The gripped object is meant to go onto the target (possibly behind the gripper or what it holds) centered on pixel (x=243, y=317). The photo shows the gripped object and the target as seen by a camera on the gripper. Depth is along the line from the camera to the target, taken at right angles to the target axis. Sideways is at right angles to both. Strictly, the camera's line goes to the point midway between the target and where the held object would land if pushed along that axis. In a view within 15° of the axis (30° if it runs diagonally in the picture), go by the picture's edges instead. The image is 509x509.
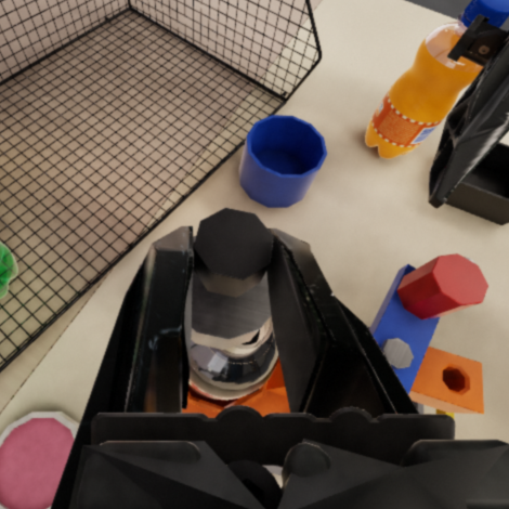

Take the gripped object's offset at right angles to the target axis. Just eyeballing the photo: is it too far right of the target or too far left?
It's too far left.
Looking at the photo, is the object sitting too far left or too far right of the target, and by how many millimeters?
Too far left, 12.1 mm
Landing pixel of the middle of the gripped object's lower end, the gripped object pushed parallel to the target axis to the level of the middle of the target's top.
(217,305)
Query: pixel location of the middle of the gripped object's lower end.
(219,297)
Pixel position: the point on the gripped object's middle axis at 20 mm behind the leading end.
(224,278)
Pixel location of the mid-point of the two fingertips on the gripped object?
(227,235)
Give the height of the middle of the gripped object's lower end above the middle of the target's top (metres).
0.0116 m
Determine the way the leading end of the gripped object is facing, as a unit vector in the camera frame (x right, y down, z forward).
[-0.05, 0.44, 0.89]
